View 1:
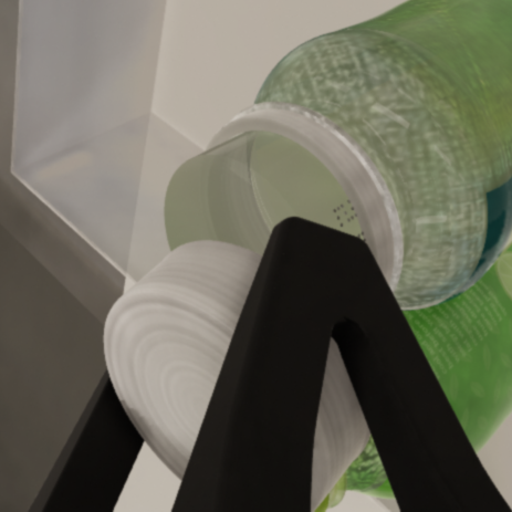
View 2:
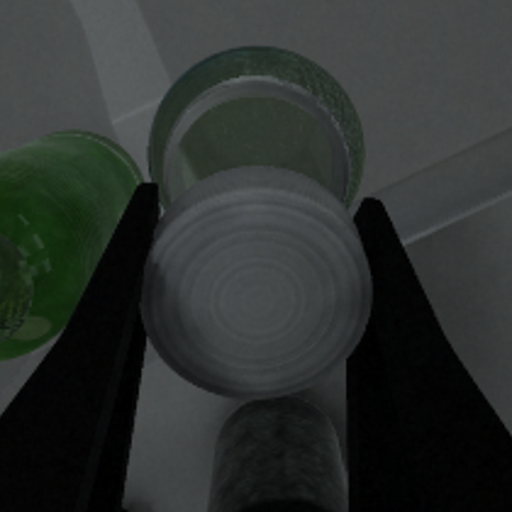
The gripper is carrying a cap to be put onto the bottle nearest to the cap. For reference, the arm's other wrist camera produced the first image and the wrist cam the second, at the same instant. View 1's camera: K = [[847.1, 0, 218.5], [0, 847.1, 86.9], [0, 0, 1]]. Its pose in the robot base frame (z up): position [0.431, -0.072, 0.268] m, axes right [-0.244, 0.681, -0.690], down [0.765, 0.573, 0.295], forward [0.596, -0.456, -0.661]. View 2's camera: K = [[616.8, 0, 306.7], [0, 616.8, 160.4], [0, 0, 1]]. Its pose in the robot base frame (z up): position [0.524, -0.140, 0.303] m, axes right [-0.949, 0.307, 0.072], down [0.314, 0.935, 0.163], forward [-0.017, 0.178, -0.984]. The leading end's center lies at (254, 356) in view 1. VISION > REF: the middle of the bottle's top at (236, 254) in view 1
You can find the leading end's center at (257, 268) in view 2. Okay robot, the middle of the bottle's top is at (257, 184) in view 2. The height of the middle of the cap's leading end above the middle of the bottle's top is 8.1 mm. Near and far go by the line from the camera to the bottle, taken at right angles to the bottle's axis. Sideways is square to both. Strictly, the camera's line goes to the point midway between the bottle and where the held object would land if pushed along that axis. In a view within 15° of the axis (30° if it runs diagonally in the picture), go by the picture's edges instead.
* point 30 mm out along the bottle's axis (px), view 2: (256, 225)
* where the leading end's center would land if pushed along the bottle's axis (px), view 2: (257, 254)
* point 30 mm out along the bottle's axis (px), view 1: (90, 346)
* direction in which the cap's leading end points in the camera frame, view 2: [-0.09, -0.29, 0.95]
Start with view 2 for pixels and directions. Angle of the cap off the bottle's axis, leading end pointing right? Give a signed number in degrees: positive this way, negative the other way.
-1
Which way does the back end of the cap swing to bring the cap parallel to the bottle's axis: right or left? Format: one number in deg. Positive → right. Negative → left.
-1
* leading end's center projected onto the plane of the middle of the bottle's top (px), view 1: (288, 330)
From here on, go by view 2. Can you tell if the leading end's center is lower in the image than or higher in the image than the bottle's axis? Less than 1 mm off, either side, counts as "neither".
lower
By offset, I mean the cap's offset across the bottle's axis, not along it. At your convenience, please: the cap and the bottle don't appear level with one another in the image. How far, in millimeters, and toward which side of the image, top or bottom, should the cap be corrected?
Toward the top, 14.3 mm
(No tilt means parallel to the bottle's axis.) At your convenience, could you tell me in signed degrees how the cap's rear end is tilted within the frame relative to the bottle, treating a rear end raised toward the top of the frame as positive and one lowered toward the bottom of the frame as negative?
-7°
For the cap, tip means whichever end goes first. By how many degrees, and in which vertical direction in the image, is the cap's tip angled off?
7° up
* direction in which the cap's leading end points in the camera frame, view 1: [0.61, -0.38, 0.70]
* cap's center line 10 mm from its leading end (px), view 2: (257, 294)
